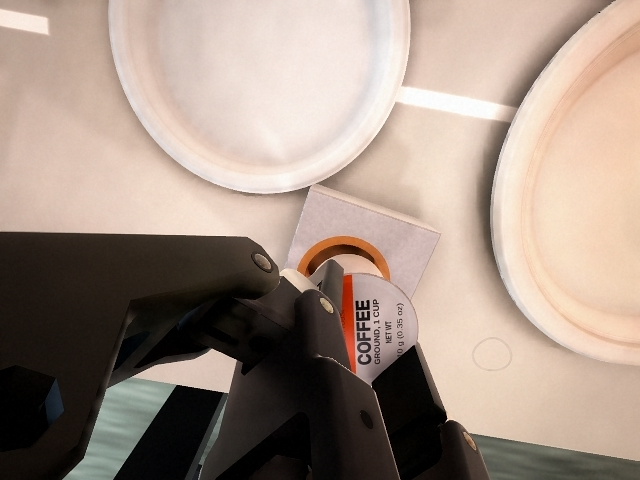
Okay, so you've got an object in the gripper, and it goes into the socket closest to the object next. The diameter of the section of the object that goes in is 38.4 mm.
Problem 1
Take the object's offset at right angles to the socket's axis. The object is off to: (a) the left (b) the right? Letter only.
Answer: b
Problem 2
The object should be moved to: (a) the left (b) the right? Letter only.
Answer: a
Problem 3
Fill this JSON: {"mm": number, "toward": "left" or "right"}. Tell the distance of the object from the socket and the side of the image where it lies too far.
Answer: {"mm": 1.7, "toward": "right"}
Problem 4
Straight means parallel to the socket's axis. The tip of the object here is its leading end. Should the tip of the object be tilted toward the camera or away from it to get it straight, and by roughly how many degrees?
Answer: Toward the camera, 4°
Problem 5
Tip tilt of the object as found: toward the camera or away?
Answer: As found, the tip is tilted 4° away from the camera.
